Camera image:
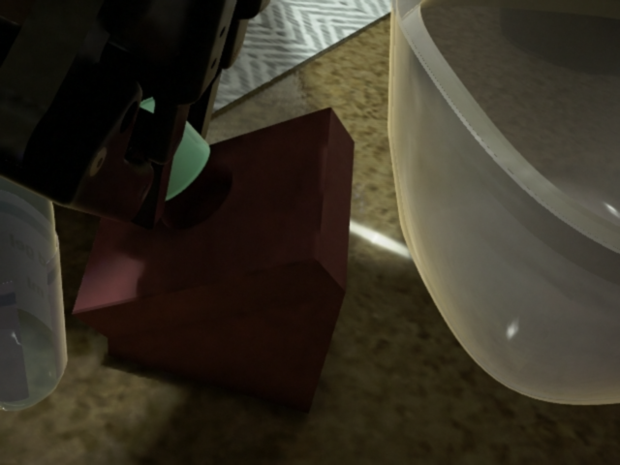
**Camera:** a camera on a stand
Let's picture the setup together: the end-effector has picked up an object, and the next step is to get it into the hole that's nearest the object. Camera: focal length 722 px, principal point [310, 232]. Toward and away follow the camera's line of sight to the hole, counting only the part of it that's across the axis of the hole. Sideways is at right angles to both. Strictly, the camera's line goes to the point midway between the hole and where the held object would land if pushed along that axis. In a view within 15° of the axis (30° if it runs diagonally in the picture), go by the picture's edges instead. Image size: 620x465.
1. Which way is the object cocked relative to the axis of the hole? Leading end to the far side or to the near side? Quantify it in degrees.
Near side, 13°
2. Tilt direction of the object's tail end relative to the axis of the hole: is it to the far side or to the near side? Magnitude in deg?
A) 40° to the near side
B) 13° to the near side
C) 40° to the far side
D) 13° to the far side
D
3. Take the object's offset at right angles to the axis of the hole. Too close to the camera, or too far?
Too far.
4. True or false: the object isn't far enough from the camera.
False
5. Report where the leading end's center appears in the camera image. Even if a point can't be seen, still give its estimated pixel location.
[179, 173]
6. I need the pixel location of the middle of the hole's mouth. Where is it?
[195, 193]
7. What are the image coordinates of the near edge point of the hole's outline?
[214, 212]
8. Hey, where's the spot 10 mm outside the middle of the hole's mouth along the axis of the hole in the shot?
[176, 173]
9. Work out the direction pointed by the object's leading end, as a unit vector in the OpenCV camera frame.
[0.57, 0.63, 0.53]
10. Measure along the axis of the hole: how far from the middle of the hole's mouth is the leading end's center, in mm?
7 mm
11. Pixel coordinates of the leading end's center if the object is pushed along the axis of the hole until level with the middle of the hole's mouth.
[192, 186]
